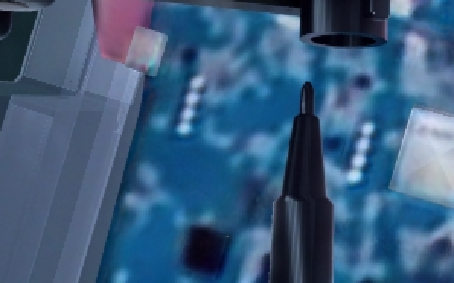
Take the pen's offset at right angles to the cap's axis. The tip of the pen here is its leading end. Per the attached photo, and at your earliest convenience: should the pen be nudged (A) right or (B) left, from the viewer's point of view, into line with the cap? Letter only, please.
A

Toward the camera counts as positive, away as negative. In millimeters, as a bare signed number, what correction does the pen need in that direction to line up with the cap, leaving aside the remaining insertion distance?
-2
